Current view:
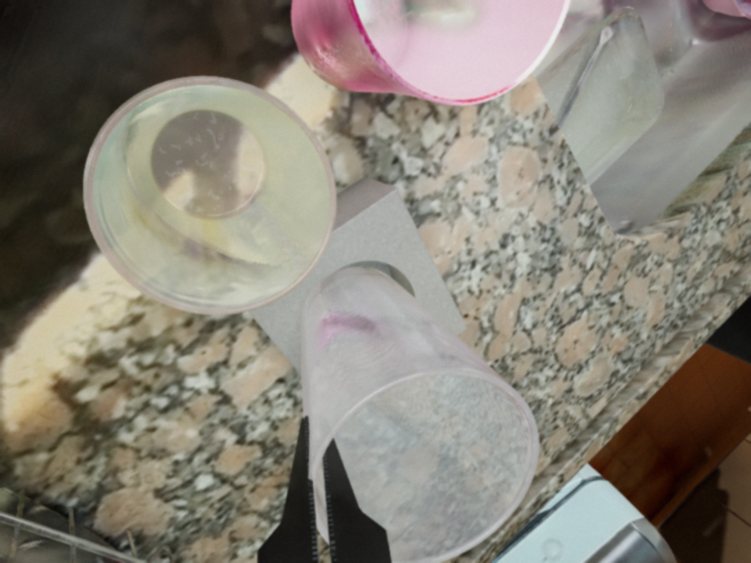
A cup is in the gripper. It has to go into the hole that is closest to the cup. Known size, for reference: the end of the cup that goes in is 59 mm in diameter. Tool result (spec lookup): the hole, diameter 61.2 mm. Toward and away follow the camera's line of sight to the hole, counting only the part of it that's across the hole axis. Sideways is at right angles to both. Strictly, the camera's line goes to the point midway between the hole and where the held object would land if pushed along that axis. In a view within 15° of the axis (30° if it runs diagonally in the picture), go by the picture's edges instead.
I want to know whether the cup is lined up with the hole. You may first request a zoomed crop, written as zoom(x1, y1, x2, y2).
zoom(150, 143, 570, 563)
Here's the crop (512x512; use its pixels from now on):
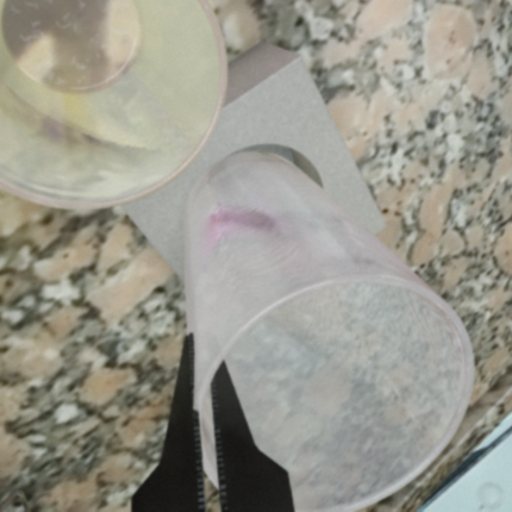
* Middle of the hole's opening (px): (260, 211)
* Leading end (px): (250, 212)
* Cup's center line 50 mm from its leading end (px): (277, 270)
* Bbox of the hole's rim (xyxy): [190, 144, 324, 273]
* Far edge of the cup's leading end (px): (285, 256)
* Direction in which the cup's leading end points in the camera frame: [-0.23, -0.31, 0.92]
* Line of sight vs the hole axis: 32°
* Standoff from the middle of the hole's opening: 5.3 mm
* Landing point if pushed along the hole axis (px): (246, 207)

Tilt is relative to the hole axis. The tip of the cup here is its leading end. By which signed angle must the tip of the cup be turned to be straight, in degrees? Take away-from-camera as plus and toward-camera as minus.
-7°

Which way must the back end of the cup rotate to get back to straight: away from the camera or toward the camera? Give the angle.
Away from the camera, 7°

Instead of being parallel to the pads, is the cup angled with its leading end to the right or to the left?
Left

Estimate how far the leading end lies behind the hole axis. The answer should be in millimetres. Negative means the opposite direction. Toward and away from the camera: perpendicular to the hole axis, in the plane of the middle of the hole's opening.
-5.9
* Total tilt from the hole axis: 8°
